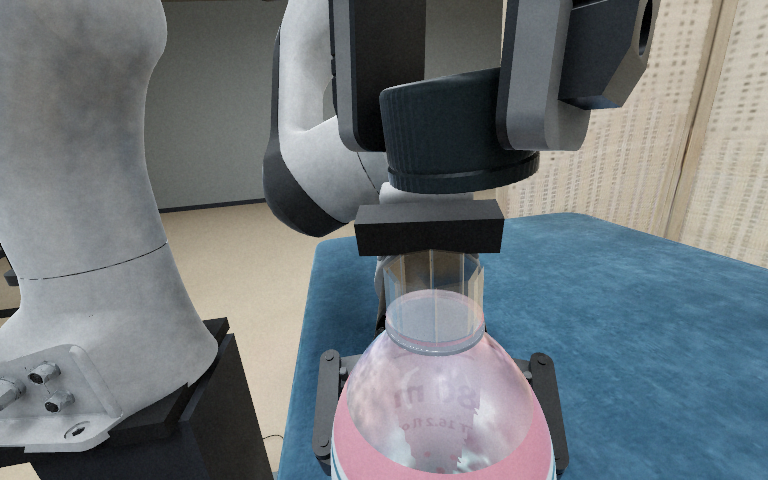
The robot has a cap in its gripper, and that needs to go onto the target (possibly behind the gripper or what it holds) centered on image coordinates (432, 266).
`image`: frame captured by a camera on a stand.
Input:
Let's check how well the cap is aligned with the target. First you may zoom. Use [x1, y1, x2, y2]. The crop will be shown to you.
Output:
[290, 60, 620, 390]
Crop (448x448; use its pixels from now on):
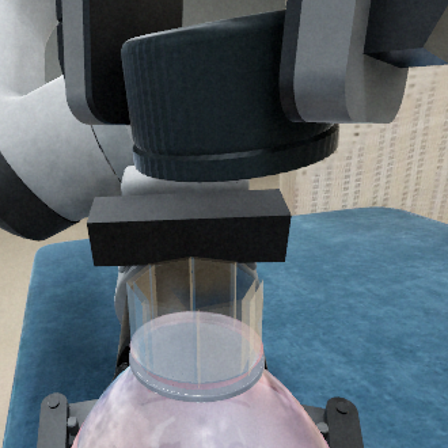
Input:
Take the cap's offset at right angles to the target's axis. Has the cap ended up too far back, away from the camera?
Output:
No
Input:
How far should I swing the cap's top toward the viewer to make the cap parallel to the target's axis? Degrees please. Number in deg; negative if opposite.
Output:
-6
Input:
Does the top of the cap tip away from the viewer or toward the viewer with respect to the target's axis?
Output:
toward
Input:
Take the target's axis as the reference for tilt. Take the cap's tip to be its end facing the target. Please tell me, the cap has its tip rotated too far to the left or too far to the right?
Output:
Too far to the right.
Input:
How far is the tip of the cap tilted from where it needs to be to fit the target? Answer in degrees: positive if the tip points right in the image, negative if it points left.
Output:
+3°
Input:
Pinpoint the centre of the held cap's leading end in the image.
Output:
(230, 152)
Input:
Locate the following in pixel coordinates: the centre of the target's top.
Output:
(193, 280)
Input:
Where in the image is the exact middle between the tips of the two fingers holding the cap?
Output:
(216, 74)
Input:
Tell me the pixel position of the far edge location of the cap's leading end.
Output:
(226, 133)
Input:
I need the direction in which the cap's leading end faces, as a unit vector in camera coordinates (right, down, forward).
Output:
[0.16, 0.90, 0.41]
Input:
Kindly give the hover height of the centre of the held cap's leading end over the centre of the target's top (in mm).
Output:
24.3 mm
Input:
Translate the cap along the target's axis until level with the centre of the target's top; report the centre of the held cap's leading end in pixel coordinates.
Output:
(230, 289)
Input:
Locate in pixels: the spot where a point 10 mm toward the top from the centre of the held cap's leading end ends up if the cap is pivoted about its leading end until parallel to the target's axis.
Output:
(230, 86)
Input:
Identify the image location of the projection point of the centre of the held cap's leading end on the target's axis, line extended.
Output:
(189, 151)
